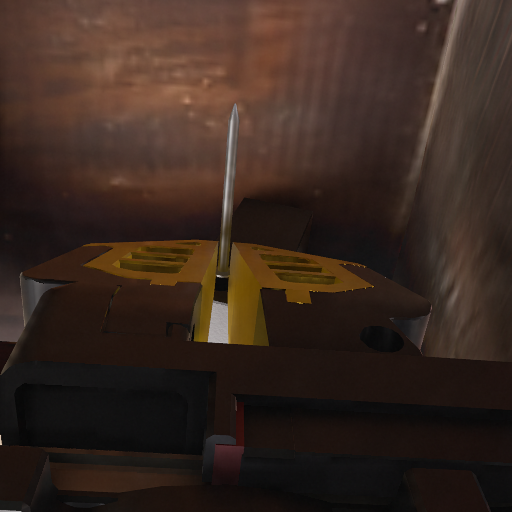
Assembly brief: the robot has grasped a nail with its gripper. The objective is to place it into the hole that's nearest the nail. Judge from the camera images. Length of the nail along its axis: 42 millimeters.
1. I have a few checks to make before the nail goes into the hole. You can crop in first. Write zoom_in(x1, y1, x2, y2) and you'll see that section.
zoom_in(90, 190, 290, 390)
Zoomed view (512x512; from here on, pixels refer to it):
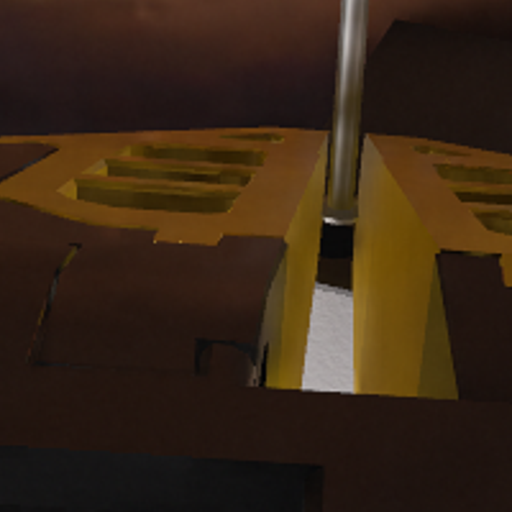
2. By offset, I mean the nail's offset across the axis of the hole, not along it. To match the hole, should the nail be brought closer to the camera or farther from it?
Farther
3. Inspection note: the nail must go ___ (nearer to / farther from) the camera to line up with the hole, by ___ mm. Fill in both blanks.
Farther from, 5.6 mm
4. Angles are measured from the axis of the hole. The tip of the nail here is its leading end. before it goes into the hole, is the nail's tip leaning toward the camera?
yes
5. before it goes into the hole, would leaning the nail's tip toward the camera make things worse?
yes
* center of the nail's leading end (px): [339, 211]
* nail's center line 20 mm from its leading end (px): [354, 19]
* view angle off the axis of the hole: 54.5°
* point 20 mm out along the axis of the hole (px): [344, 71]
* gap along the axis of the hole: 7.5 mm
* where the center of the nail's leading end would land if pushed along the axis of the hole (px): [335, 273]
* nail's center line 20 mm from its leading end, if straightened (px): [352, 29]
